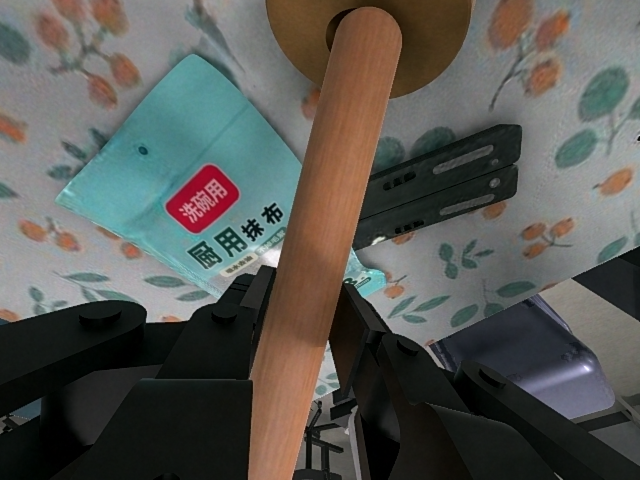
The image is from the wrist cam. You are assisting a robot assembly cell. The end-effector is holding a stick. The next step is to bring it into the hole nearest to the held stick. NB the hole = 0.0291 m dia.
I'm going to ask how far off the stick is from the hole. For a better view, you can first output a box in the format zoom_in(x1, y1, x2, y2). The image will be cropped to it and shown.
zoom_in(200, 0, 550, 350)
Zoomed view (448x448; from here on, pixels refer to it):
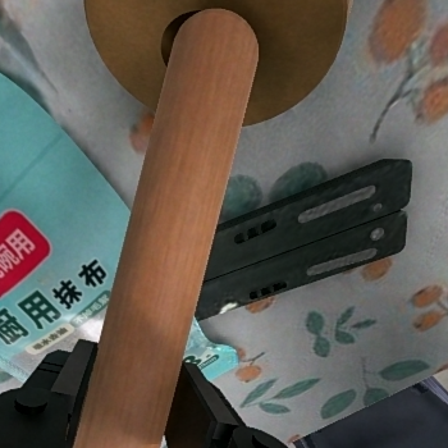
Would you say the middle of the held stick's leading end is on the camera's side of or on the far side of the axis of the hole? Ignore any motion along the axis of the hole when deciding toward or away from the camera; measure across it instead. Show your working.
Leading end at (216, 49), hole at (204, 56)
Gap along the axis ≈ 2.3 mm
Pushed straight in, it lands at (218, 41)
Its miss has a component of 18.0 px towards the camera
Scale that way ≈ 2.82 px/mm
Offset = 18.0 / 2.82 = 6.4 mm
Answer: camera's side
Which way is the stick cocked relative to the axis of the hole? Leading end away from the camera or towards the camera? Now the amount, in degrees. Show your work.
If it were straight, the stick would be seen about 51° from end-on
It's seen about 47° from end-on
Its rear end leans 51 - 47 = 4° towards the camera, so its leading end points away from the camera
Answer: away, 4°
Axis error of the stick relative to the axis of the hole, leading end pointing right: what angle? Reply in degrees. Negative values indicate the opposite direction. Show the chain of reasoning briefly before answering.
Leading end at (216, 49)
50 mm back along its center line: (175, 210)
If it were straight, that would be at (177, 214)
The difference has a component of 2.7 px left
At about 3.16 px/mm, that's 2.7 / 3.16 = 0.9 mm
Its rear end leans asin(0.9 / 50) = 1° that way, so its leading end points right
Answer: +1
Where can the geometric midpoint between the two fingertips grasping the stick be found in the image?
(131, 387)
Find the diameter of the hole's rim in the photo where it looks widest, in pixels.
90 px
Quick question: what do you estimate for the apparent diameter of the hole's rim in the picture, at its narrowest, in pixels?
78 px
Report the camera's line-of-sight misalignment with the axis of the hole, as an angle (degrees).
52°
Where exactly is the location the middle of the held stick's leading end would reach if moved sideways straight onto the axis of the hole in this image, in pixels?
(202, 63)
